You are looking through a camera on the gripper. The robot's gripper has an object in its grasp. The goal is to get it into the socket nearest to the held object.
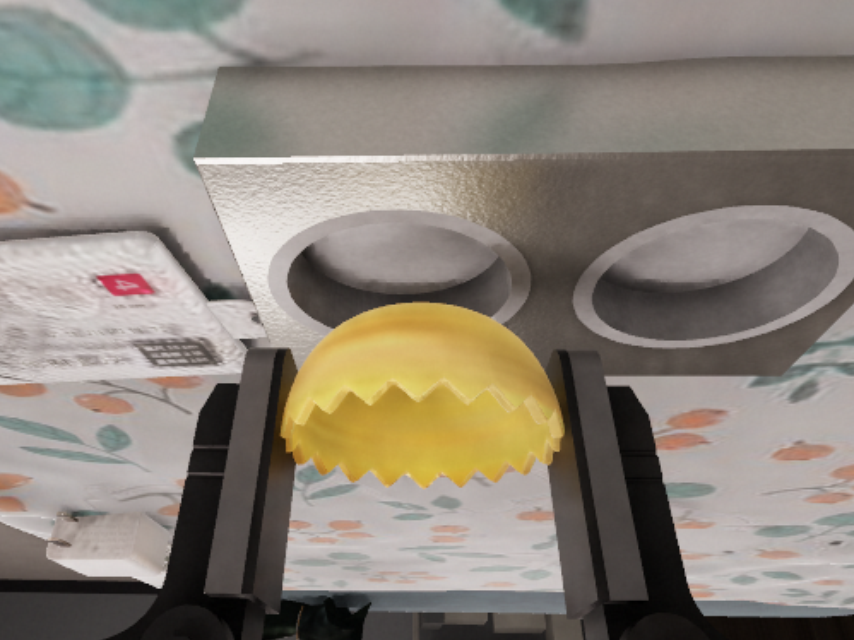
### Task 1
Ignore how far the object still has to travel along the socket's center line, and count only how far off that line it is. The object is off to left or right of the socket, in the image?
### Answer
Right
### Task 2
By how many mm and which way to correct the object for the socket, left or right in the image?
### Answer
4.3 mm left
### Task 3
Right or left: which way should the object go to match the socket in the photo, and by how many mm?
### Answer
Left, 4.3 mm
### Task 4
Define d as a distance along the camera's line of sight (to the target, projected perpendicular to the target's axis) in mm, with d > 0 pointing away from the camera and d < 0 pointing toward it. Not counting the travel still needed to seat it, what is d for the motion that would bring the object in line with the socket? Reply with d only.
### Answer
8.9
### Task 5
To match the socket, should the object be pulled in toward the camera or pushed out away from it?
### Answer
Pushed out
